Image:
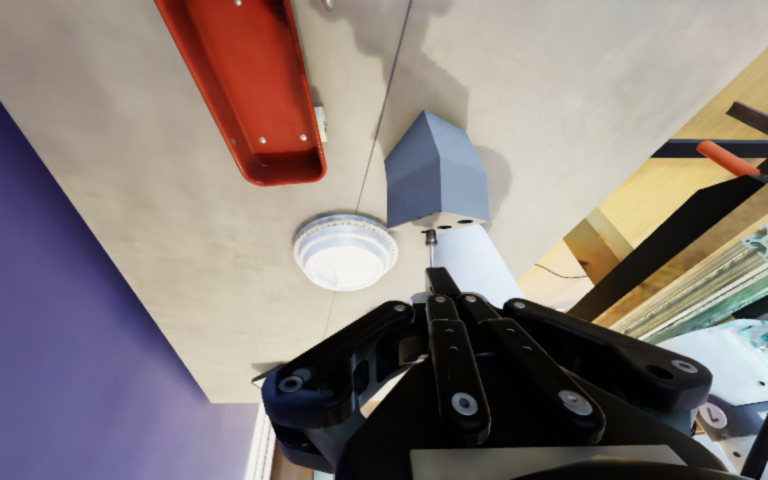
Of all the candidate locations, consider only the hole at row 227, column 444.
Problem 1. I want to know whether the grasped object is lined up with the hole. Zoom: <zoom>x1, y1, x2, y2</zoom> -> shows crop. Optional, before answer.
<zoom>380, 180, 480, 280</zoom>
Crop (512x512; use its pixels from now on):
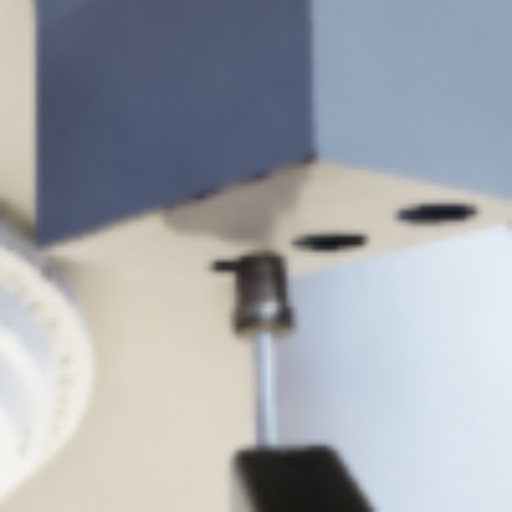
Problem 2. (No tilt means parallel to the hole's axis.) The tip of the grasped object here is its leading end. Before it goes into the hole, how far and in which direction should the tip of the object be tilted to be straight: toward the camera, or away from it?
9° toward the camera
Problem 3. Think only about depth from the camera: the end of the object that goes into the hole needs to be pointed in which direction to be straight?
Toward the camera
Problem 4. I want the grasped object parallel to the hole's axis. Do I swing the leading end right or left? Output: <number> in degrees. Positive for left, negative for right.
-2
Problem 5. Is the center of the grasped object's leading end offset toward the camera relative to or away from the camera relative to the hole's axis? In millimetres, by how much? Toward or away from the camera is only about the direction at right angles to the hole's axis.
Unclear from this view: somewhere between 12.0 mm toward and 1.0 mm away. I'd look again from closer, or from another side.
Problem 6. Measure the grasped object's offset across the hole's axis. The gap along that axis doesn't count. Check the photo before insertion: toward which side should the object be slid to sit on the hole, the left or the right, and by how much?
The right, 8.6 mm
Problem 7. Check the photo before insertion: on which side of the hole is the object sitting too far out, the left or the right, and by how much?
The left, 8.6 mm
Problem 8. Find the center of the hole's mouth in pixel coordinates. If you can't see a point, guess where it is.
(330, 242)
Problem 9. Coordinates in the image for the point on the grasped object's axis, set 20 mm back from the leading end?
(269, 418)
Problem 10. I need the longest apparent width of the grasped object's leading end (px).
53 px
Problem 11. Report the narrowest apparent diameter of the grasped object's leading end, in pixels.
19 px
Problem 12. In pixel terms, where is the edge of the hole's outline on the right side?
(369, 240)
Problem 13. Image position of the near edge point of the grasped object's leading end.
(259, 252)
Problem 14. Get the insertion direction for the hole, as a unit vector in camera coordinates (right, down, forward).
[0.01, -0.98, 0.18]
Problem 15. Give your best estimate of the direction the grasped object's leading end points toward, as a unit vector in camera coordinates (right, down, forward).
[0.00, -0.94, 0.34]
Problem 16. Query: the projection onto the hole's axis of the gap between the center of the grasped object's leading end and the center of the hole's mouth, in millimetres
3.1 mm
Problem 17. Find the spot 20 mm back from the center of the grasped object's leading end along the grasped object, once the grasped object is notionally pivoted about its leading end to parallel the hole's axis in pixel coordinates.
(263, 423)
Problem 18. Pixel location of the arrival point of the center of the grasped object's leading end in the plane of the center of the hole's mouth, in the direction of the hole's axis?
(259, 238)
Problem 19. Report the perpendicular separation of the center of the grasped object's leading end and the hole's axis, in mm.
9.4 mm
